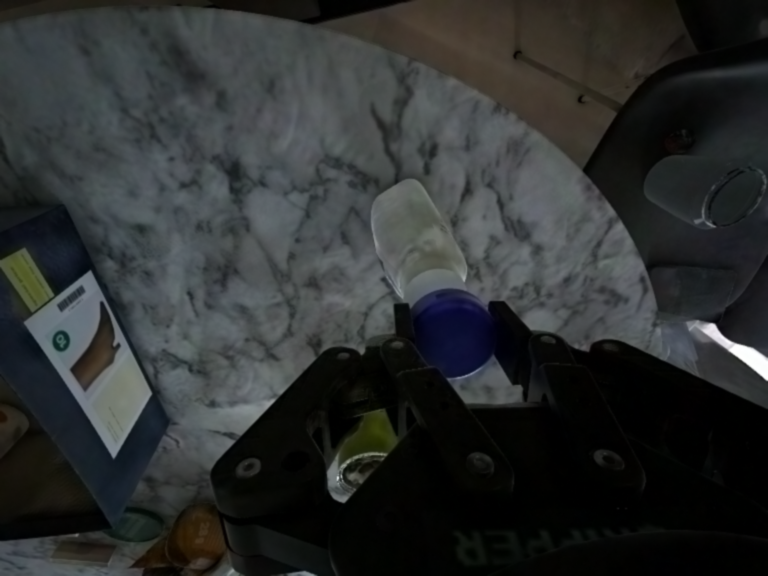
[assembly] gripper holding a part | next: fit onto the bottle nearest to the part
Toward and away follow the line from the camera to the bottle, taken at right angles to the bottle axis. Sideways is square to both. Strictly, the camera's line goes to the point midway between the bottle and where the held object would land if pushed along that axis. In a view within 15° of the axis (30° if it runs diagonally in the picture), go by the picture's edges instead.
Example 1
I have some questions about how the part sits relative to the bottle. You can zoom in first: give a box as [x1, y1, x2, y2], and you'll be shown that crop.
[340, 220, 530, 410]
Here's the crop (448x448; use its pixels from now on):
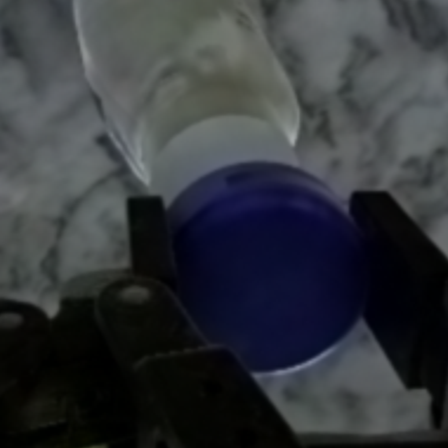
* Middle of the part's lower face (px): (251, 249)
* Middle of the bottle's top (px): (224, 181)
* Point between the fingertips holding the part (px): (252, 235)
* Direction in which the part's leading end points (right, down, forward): [-0.01, -0.37, 0.93]
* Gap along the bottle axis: 34.6 mm
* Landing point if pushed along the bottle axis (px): (218, 162)
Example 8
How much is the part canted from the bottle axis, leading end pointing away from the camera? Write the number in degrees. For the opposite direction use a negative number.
10
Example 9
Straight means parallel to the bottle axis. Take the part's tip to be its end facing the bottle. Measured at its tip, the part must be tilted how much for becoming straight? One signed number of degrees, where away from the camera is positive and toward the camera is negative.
-10°
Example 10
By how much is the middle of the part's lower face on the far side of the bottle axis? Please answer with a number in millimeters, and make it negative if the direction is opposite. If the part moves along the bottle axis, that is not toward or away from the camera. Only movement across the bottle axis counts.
-5.6
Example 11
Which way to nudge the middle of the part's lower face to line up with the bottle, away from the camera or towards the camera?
Away
